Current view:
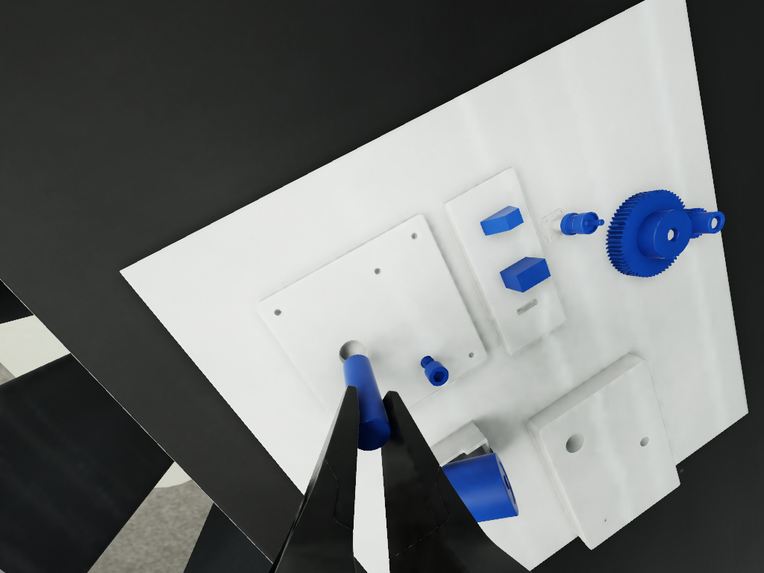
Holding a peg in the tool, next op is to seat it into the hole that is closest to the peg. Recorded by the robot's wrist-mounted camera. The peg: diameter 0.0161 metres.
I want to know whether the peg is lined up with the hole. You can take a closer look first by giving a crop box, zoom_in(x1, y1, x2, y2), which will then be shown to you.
zoom_in(280, 310, 420, 450)
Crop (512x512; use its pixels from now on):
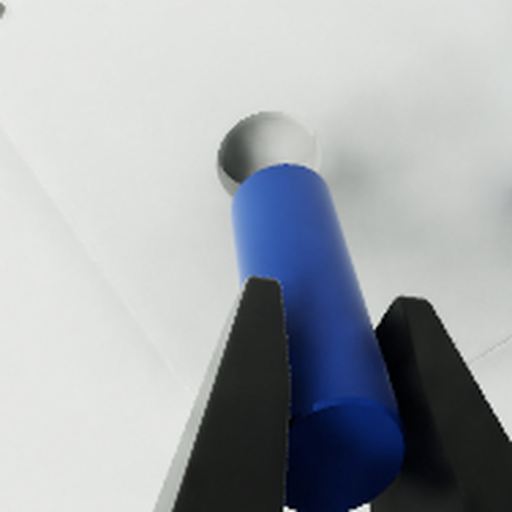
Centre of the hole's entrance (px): (268, 160)
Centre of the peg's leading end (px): (281, 207)
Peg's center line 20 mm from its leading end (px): (299, 289)
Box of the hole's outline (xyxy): [217, 112, 319, 208]
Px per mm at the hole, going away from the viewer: 5.5
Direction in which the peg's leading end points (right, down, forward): [-0.21, -0.28, 0.94]
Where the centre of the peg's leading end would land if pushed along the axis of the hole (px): (273, 173)
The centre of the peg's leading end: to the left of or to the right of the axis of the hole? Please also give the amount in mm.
0 mm
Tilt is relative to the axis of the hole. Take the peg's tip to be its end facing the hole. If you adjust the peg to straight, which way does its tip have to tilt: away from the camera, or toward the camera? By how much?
Away from the camera, 6 degrees
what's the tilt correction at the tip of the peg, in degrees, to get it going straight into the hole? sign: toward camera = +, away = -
-6°
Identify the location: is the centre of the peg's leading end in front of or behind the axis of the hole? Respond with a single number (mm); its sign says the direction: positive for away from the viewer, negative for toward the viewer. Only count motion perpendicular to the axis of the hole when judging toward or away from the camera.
2
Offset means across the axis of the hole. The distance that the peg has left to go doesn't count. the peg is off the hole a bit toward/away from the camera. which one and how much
away, 2 mm
